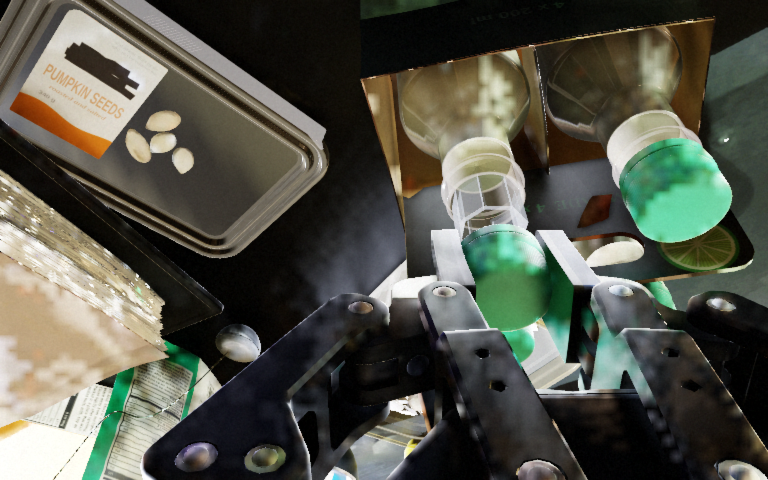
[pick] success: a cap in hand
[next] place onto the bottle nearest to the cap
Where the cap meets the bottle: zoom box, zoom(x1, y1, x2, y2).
zoom(410, 150, 590, 330)
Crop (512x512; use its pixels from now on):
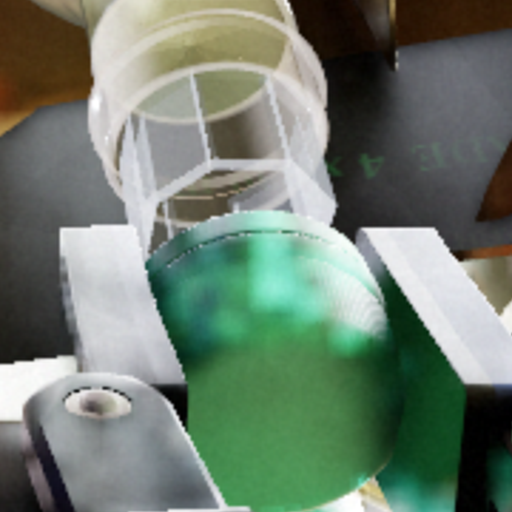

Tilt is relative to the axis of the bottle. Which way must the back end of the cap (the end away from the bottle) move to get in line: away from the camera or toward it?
Away from the camera

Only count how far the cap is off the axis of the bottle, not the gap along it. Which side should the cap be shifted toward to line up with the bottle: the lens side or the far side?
the lens side

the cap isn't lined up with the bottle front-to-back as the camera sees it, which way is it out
back, away from the camera
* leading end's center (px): (247, 309)
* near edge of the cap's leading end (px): (225, 212)
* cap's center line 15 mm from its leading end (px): (272, 410)
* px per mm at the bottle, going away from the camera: 6.9
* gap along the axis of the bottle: 6.1 mm
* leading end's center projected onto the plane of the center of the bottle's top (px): (237, 266)
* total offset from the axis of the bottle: 5.3 mm
